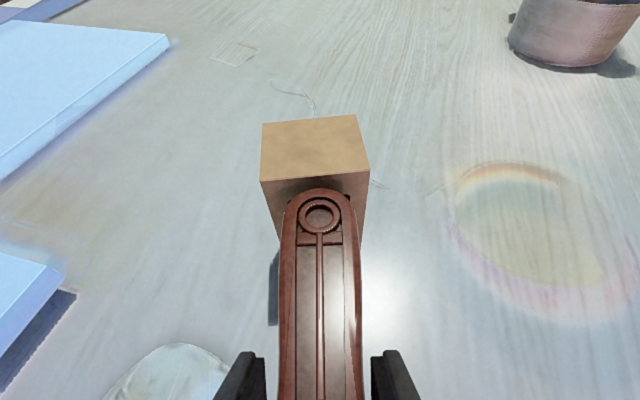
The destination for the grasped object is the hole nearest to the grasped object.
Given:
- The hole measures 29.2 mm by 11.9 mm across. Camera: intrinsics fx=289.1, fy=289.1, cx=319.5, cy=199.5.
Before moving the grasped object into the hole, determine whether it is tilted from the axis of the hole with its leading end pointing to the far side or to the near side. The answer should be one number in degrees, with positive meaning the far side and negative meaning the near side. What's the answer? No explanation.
+1.1

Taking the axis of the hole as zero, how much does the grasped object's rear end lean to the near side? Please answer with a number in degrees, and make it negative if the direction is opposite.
+1.1

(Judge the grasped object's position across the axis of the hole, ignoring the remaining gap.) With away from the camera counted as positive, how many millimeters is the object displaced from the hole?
-14 mm

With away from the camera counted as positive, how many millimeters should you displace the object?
14 mm

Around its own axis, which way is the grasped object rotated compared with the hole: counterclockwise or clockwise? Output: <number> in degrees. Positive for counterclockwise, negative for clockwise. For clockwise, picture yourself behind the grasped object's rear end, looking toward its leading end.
-0.1

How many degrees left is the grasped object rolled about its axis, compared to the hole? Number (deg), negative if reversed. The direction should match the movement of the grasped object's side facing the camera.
-0.1

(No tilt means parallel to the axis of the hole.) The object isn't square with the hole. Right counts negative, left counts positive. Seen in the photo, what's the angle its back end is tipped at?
4.7°

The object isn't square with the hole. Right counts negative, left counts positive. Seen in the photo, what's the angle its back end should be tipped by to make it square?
-4.7°
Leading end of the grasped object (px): (319, 194)
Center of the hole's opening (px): (319, 204)
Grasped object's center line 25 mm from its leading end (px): (319, 246)
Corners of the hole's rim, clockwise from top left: (286, 200), (350, 193), (349, 209), (289, 215)
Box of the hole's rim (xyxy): [286, 193, 350, 215]
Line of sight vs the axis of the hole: 53.3°
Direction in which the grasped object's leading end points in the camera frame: [-0.01, -0.78, 0.62]
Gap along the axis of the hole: 5 mm
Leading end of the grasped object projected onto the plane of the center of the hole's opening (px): (318, 185)
